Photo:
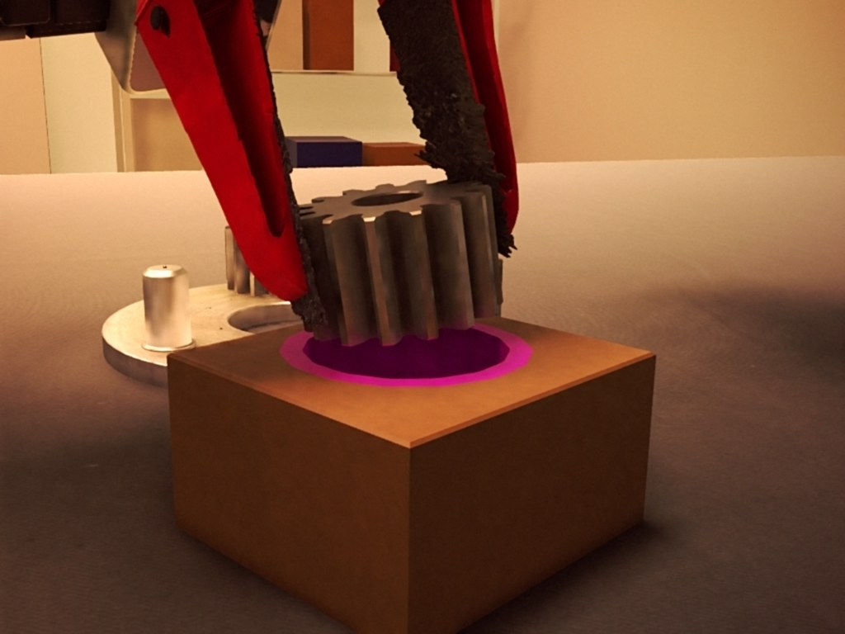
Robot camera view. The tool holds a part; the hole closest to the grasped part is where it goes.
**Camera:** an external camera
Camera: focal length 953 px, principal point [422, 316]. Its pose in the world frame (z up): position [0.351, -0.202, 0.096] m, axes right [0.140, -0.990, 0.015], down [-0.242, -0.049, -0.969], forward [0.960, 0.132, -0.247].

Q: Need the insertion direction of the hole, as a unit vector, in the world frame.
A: [0.00, 0.00, -1.00]
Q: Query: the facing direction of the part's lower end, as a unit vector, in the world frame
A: [0.06, -0.13, -0.99]
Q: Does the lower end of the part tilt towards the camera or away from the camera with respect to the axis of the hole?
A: Away
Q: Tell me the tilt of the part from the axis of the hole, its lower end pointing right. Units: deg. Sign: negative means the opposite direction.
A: 8
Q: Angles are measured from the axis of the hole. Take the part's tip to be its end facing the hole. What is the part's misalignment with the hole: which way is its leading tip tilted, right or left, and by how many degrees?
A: Right, 8 degrees
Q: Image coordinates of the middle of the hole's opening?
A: [406, 347]
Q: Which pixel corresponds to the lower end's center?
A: [403, 314]
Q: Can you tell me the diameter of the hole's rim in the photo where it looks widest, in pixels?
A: 205
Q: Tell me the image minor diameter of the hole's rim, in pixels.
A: 57
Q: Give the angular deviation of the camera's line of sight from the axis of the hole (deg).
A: 74
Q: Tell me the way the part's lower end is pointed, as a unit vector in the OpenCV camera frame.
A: [0.13, 0.95, 0.28]
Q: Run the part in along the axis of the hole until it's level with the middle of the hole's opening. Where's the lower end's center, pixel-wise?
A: [403, 346]
